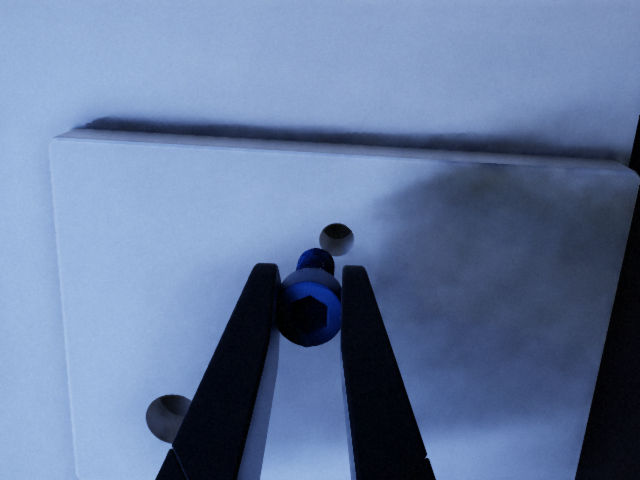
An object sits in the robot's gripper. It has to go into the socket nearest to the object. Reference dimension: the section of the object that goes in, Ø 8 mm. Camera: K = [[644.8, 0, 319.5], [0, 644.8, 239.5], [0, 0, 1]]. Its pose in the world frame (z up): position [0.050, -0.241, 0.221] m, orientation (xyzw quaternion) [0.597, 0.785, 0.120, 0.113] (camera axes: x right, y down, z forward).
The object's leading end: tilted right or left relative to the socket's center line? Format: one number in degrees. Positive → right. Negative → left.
1
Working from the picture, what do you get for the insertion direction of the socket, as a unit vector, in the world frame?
[0.00, 0.00, -1.00]
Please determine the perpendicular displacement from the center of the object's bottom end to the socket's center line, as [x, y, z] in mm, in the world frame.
[2.6, 5.2, 0.0]
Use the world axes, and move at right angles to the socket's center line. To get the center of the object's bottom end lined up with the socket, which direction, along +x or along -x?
+x
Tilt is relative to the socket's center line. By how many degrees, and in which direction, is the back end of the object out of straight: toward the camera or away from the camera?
3°, toward the camera
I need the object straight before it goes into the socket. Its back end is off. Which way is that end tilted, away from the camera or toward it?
Toward the camera.
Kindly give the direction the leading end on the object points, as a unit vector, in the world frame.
[0.04, 0.02, -1.00]
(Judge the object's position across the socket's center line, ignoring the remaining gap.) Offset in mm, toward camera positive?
3.6 mm
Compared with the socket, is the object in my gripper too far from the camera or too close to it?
It's too close to the camera.
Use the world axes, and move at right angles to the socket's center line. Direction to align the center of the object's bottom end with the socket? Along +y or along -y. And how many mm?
+y, 5.2 mm
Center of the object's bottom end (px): [316, 264]
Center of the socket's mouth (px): [336, 240]
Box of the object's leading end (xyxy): [297, 247, 334, 282]
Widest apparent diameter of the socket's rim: 34 px
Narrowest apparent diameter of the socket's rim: 32 px
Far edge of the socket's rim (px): [335, 256]
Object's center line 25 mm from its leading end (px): [309, 308]
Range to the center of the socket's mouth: 16.9 cm
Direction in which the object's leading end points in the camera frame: [0.04, -0.28, 0.96]
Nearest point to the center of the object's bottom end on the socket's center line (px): [335, 281]
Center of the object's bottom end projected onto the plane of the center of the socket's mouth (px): [320, 225]
